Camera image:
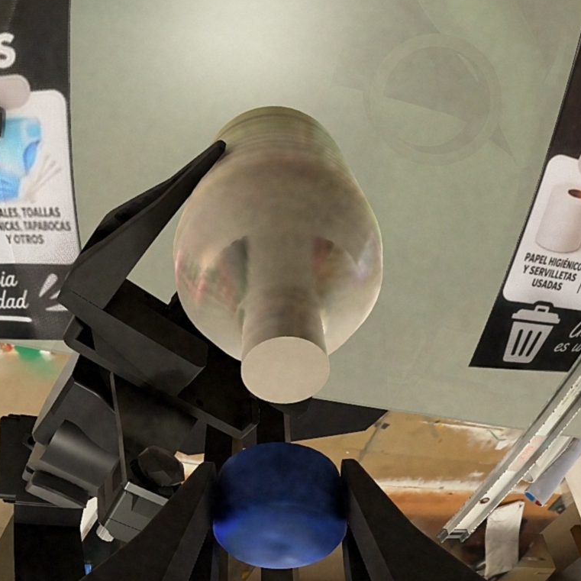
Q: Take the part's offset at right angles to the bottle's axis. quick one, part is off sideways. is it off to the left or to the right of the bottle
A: to the left
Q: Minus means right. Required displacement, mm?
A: -3.2 mm
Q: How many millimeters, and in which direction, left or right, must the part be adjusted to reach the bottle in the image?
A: 3.2 mm, right
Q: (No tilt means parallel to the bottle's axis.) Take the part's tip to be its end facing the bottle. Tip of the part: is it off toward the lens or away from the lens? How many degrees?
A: Away from the lens, 5°
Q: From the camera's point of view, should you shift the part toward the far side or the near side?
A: The near side
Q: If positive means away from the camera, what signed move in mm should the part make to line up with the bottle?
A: -4.9 mm
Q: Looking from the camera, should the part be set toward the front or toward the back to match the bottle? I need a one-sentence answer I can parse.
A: It should be set toward the front.
